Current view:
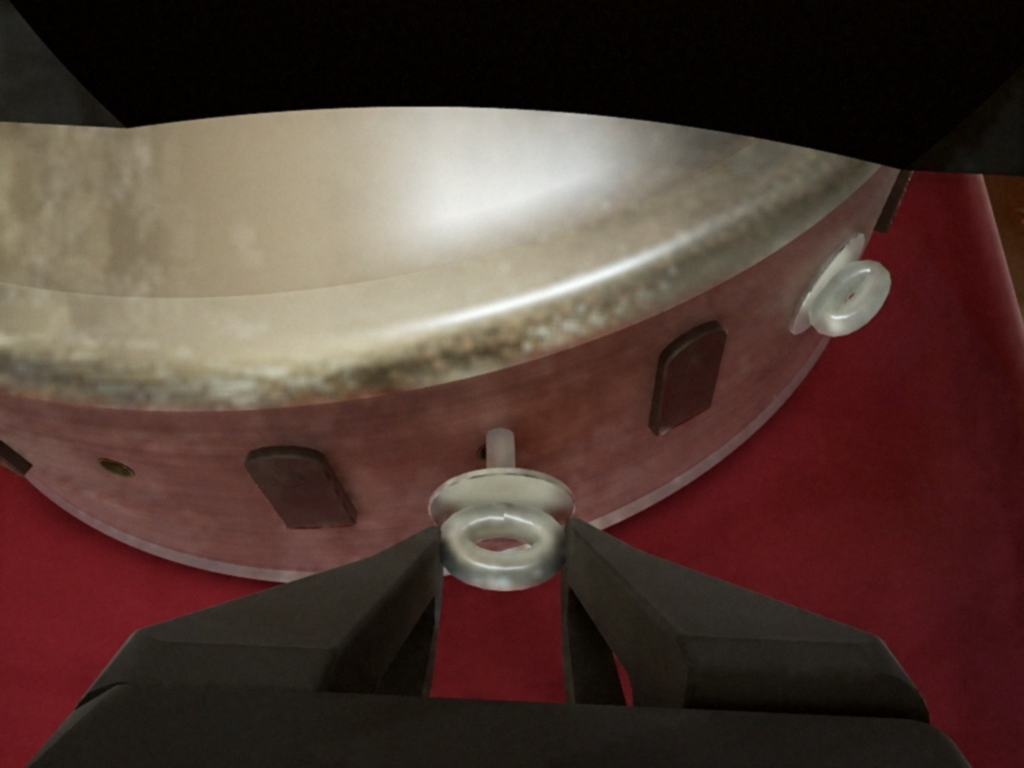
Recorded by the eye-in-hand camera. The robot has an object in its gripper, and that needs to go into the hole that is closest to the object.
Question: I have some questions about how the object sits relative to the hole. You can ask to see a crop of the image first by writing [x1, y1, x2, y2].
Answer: [390, 370, 650, 630]
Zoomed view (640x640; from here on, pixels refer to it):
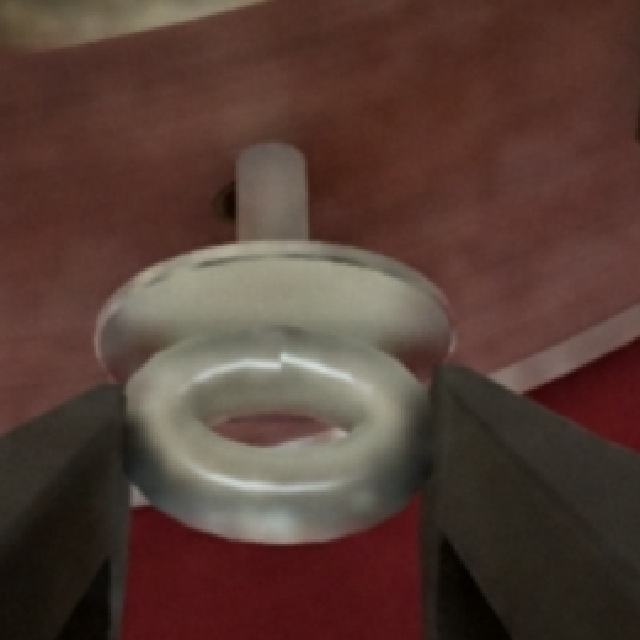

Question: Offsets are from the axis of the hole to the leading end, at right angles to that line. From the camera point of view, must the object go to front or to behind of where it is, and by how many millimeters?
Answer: To behind, 8 mm

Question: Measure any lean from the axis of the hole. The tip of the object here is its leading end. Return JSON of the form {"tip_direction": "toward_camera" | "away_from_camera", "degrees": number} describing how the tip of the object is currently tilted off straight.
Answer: {"tip_direction": "away_from_camera", "degrees": 3}

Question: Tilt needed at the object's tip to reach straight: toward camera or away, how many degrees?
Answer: Toward, 3°

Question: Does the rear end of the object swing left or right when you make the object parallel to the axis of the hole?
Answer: Right

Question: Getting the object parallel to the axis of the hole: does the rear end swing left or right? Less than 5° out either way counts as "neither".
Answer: Right
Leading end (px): (271, 161)
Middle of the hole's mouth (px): (258, 200)
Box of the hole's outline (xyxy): [222, 180, 293, 221]
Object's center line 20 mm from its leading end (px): (277, 388)
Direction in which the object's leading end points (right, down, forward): [-0.03, -0.80, 0.60]
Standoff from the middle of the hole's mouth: 1 mm
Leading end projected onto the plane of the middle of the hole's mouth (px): (267, 148)
